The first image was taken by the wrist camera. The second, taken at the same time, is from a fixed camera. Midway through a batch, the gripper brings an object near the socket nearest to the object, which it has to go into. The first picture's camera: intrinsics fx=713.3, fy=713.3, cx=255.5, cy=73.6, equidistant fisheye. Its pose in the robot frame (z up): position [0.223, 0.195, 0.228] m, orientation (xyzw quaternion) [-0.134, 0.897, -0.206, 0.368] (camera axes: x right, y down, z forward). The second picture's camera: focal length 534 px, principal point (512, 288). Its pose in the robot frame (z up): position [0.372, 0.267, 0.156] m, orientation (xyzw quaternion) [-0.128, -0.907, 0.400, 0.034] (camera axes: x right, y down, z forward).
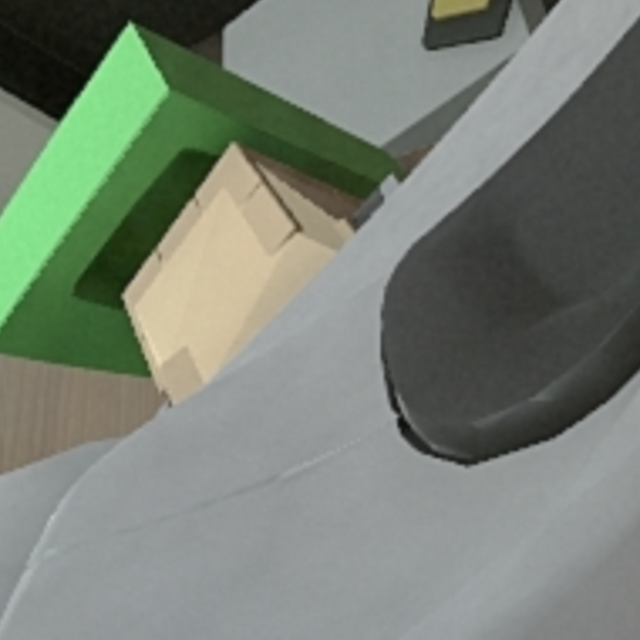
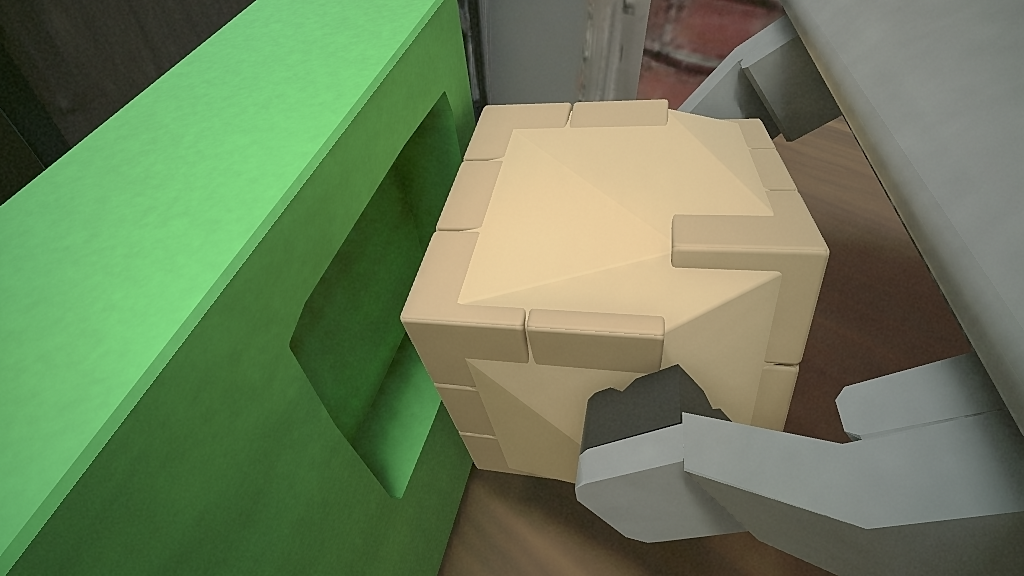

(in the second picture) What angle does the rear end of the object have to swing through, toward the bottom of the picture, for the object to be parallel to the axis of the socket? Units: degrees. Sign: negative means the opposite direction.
6
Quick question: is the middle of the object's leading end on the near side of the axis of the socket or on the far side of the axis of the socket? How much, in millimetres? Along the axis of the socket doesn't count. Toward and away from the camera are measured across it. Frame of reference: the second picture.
far side, 12 mm
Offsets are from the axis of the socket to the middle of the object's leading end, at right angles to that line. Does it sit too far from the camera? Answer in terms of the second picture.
Yes.
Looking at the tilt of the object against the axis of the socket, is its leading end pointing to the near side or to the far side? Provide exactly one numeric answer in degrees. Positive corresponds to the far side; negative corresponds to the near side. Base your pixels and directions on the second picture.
1
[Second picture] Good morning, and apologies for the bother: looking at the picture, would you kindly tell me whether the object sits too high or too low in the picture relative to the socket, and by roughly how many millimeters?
Too high, by 4 mm
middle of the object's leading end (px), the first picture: (250, 249)
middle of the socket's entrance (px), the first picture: (202, 250)
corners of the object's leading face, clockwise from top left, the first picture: (232, 139), (370, 203), (264, 333), (120, 295)
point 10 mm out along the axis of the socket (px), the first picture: (214, 274)
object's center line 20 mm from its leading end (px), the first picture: (279, 295)
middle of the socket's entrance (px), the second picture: (421, 304)
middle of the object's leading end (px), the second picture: (479, 292)
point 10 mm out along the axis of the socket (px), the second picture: (471, 313)
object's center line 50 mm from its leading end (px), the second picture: (733, 306)
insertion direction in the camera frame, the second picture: [-0.96, -0.15, 0.22]
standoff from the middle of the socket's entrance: 8 mm
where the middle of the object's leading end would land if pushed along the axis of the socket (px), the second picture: (445, 287)
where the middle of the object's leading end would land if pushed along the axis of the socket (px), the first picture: (240, 231)
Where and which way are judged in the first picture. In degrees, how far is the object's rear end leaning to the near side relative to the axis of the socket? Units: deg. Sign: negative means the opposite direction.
6
